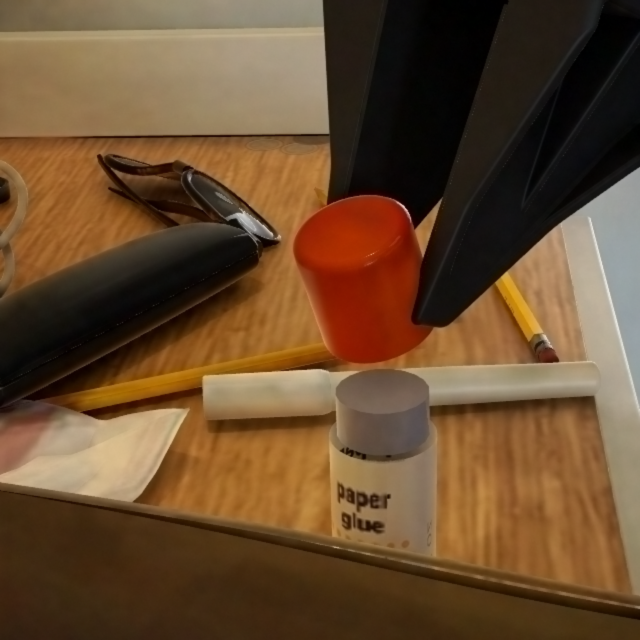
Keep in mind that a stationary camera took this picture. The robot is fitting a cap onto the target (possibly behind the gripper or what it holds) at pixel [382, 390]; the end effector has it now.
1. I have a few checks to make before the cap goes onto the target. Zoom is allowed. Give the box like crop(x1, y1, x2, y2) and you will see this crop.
crop(170, 130, 500, 460)
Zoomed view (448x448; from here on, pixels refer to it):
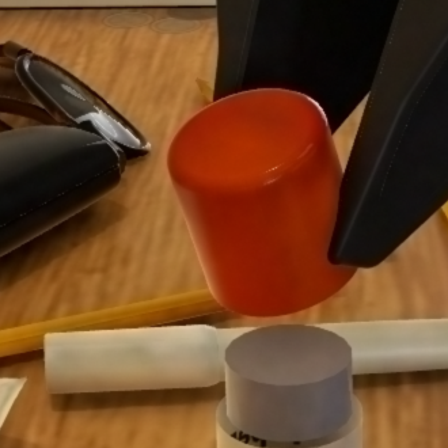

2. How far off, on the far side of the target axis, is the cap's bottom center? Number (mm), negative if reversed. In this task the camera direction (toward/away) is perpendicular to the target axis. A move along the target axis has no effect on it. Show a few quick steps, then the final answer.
Bottom at (285, 263), target at (287, 353)
Gap along the axis ≈ 17.1 mm
Pushed straight on, it lands at (287, 353)
Its miss has a component of 0.2 px away from the camera
Scale that way ≈ 2.8 px/mm
Offset = 0.2 / 2.8 = 0.1 mm
Answer: 0.1

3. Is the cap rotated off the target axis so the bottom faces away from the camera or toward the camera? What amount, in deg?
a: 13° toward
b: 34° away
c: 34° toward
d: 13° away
d

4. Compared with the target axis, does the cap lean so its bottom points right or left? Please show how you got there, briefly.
Bottom at (285, 263)
20 mm back along its center line: (254, 170)
If it were straight, that would be at (283, 152)
The difference has a component of 29.2 px left
At about 6.2 px/mm, that's 29.2 / 6.2 = 4.7 mm
Its top leans asin(4.7 / 20) = 14° that way, so its bottom points right
Answer: right

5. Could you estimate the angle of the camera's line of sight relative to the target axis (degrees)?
61°

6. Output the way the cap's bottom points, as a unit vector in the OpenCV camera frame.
[0.28, 0.75, 0.60]

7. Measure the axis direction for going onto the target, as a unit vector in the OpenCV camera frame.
[0.04, 0.90, 0.43]

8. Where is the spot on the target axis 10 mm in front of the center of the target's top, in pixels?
(286, 301)
